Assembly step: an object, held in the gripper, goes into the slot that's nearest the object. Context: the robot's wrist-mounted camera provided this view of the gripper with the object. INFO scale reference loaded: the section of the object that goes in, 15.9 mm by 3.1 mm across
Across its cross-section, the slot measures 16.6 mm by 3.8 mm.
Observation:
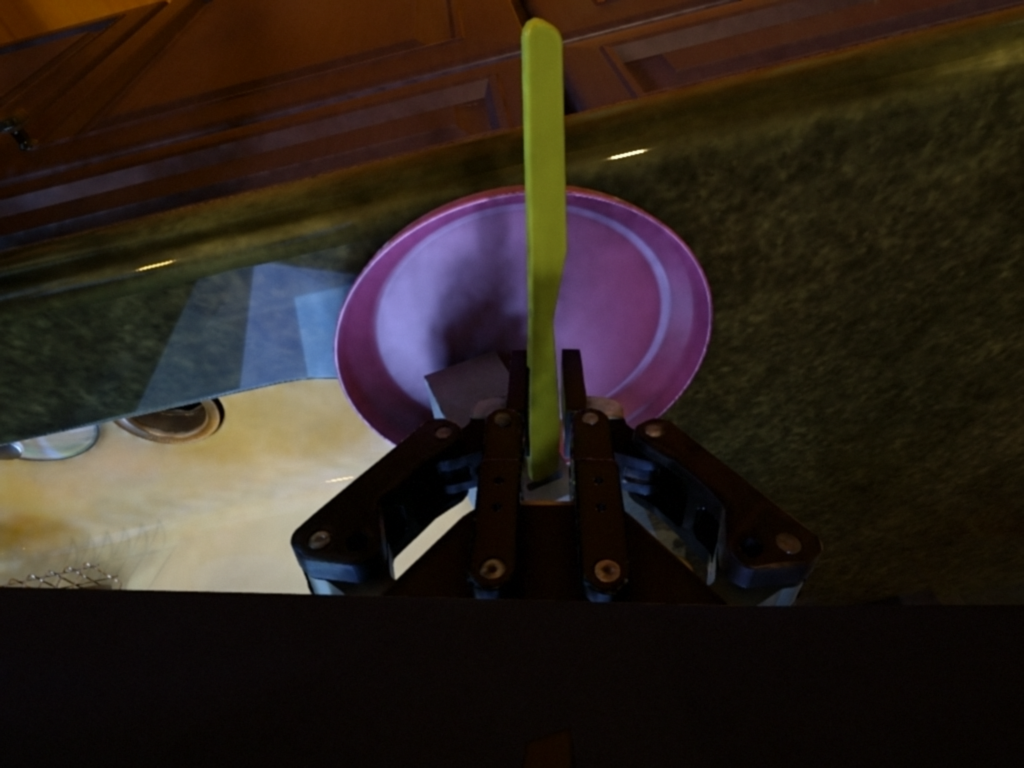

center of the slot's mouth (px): [544, 481]
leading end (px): [544, 476]
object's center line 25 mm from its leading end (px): [543, 435]
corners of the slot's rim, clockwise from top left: [525, 485], [559, 470], [563, 477], [529, 491]
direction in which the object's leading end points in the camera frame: [0.05, 0.76, 0.64]

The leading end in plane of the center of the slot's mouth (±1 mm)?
yes
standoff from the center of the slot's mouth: 0.8 mm
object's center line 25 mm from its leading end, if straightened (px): [542, 441]
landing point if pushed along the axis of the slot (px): [544, 477]

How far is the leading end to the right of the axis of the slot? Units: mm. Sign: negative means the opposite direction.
-0.2

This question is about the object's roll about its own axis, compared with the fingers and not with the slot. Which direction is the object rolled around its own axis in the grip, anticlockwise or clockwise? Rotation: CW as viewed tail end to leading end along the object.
anticlockwise

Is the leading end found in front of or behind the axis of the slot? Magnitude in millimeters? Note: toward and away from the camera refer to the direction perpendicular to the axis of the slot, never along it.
1.7 mm behind

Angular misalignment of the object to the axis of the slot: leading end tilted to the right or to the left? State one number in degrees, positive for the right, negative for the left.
-1

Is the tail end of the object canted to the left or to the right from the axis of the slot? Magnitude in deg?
1 degree right

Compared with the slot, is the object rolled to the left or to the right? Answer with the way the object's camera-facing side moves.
right

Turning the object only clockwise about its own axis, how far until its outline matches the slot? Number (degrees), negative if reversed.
+8

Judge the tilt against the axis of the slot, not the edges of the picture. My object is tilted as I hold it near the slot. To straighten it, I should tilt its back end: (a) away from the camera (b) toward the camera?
b
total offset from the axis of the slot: 1.7 mm
